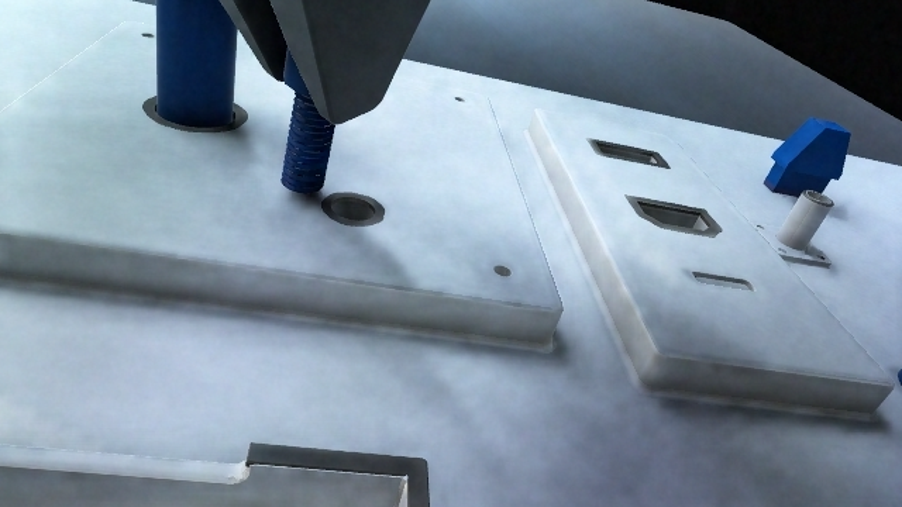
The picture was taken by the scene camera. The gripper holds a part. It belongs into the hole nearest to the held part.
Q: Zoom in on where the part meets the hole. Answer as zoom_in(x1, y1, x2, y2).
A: zoom_in(170, 50, 400, 280)
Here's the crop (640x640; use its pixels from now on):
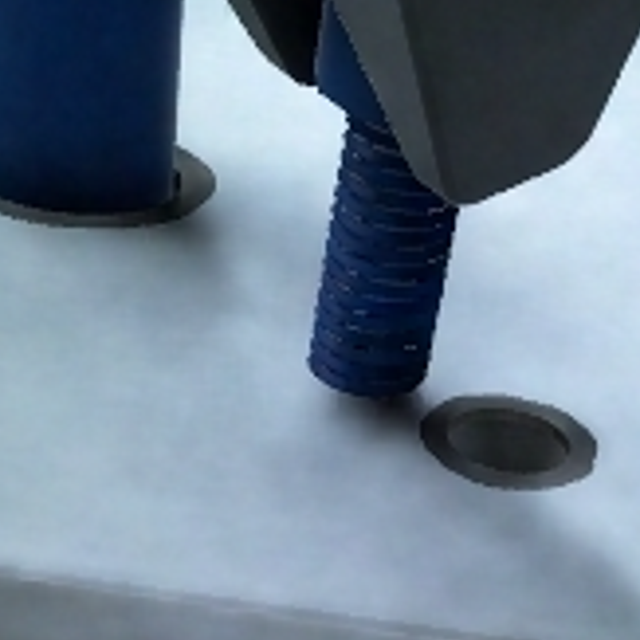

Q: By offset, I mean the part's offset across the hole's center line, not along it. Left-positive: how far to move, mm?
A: -10 mm

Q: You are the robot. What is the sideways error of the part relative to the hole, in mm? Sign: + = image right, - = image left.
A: -10 mm
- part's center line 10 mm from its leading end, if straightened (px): (383, 237)
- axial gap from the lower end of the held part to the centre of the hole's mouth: 2 mm

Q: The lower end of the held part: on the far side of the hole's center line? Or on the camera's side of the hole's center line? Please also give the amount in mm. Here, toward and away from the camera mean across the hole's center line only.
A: 3 mm to the far side

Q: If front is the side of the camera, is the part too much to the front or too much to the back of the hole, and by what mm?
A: Too much to the back, 3 mm.
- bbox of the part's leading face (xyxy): [307, 335, 426, 400]

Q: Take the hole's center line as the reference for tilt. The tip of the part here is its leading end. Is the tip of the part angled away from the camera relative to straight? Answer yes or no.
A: yes
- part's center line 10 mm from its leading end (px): (390, 242)
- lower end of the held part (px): (367, 367)
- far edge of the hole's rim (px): (512, 409)

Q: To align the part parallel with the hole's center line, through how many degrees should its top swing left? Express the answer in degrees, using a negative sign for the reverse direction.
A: 2.8

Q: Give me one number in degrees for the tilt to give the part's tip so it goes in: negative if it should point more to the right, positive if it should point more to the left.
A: -2.8°
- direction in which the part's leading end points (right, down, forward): [-0.29, 0.77, 0.57]
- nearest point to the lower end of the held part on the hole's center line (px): (514, 413)
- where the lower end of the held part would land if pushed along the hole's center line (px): (364, 394)
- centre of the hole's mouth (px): (509, 440)
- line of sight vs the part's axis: 58.1°
